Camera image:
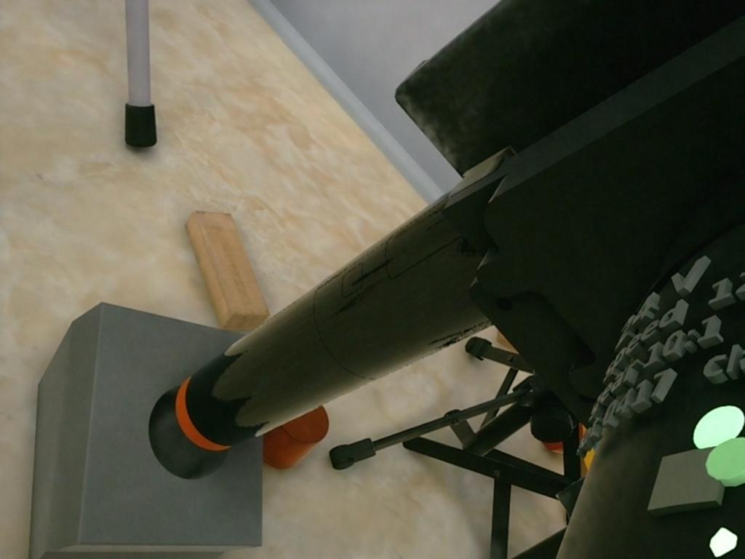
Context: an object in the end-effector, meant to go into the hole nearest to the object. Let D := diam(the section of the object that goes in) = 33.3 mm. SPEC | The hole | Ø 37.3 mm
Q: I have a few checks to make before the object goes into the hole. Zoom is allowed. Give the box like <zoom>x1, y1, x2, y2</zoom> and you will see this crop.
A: <zoom>10, 129, 440, 559</zoom>
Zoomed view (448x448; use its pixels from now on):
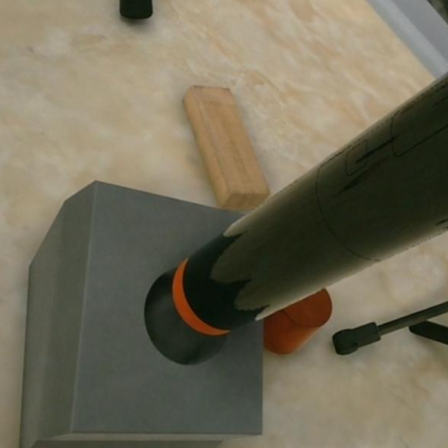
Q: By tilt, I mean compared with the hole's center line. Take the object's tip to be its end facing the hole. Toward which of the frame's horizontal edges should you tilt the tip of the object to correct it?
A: Toward the top edge
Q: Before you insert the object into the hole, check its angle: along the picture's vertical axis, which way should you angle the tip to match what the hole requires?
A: Up
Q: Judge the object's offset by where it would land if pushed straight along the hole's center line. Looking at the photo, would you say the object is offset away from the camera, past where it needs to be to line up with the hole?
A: Yes
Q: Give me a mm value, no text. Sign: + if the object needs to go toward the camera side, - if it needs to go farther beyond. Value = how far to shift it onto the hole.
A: 3.3
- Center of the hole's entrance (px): (189,314)
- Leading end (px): (209,294)
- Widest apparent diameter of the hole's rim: 99 px
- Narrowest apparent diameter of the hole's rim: 86 px
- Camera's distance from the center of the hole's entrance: 30.6 cm
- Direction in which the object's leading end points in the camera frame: [-0.64, 0.41, 0.65]
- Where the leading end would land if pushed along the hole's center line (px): (192,300)
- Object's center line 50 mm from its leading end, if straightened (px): (292,263)
